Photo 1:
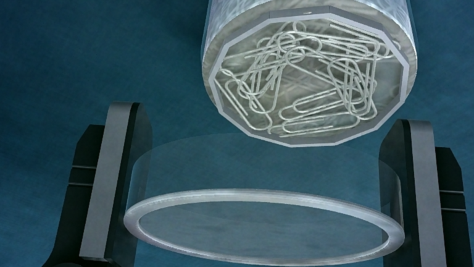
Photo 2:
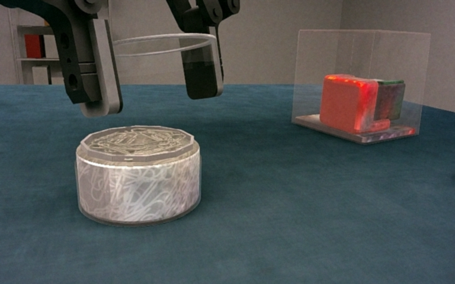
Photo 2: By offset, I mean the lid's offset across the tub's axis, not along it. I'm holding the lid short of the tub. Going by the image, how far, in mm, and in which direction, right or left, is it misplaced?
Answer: 9.3 mm, right
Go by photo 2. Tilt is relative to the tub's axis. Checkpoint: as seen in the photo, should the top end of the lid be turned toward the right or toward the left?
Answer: right
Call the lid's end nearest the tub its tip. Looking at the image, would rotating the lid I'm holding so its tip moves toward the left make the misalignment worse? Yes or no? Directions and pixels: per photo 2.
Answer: No
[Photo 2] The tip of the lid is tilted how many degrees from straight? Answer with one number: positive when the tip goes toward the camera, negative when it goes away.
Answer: +9°
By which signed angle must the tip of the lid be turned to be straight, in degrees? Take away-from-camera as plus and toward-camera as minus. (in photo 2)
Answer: +9°
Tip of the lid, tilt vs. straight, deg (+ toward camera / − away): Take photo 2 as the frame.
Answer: 9°
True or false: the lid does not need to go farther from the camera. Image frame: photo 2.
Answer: True
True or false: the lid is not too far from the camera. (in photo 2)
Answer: False
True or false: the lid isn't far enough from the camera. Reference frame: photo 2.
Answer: False
